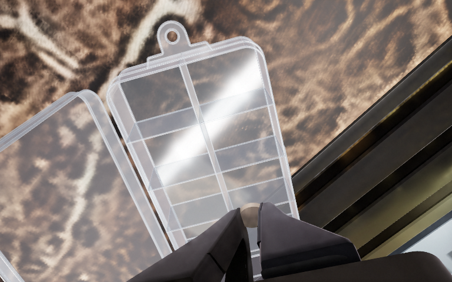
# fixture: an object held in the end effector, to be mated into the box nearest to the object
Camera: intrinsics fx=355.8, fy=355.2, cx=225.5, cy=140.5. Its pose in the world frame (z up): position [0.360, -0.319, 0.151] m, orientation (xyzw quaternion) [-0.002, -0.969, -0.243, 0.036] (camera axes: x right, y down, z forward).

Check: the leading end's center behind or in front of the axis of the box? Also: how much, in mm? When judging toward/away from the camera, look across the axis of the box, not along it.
5 mm behind

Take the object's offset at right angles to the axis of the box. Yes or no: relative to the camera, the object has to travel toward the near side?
Yes

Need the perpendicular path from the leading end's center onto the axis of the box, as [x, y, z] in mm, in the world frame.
[-3.0, -5.6, 0.0]

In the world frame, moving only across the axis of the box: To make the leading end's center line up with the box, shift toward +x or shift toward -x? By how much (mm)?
3 mm -x

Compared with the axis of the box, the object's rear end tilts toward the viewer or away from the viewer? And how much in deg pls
2 deg away

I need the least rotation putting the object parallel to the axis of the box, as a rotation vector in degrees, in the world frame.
[3, -2, 0]

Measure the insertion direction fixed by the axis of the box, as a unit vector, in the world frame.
[0.00, 0.00, -1.00]

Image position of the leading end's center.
x=252, y=211

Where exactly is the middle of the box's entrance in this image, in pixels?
x=256, y=187

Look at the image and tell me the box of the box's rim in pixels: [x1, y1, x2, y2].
[216, 156, 293, 215]

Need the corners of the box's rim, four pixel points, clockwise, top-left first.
x=216, y=174, x=284, y=156, x=293, y=199, x=230, y=215

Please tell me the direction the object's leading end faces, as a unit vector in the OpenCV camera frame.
[-0.04, -0.52, 0.86]

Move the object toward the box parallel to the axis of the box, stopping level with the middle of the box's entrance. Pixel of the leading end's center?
x=249, y=197
